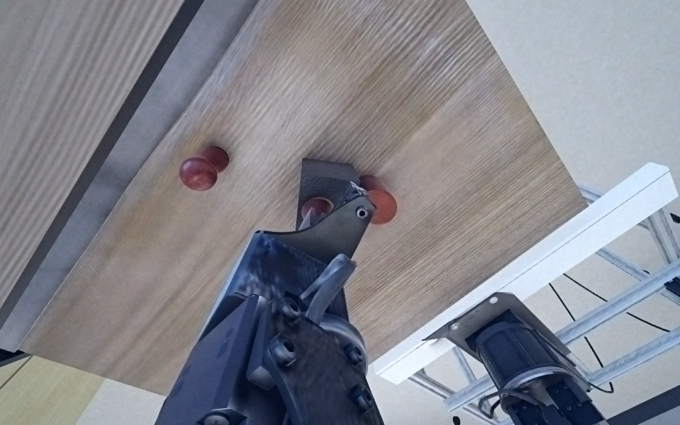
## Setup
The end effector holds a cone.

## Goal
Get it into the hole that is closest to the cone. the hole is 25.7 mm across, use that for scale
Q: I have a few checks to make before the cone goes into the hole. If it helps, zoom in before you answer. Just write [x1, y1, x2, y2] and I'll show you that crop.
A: [260, 170, 360, 270]
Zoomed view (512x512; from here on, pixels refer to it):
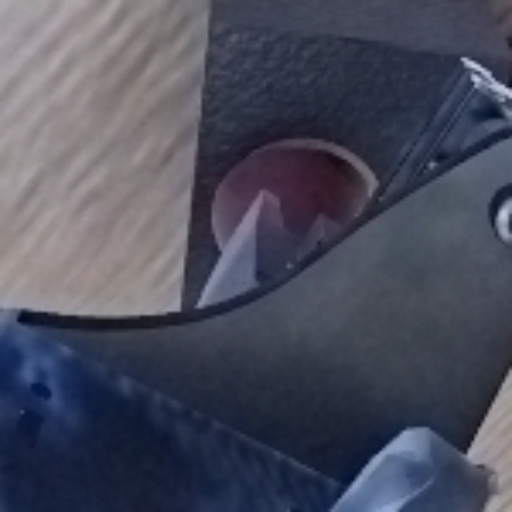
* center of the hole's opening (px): (301, 213)
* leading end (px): (284, 215)
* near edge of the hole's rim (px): (298, 147)
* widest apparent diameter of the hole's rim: 146 px
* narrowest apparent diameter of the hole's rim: 128 px
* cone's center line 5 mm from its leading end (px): (285, 225)
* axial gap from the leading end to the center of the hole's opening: 4 mm
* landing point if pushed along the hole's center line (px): (284, 204)
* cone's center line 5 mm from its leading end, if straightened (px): (285, 229)

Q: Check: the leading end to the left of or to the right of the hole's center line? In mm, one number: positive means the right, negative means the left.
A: -3

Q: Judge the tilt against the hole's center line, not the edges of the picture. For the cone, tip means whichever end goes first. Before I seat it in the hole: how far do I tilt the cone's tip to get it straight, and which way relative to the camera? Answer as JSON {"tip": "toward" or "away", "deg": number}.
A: {"tip": "toward", "deg": 8.0}

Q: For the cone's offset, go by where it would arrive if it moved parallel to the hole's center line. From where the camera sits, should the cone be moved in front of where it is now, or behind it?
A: behind

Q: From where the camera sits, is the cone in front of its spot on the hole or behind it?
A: in front
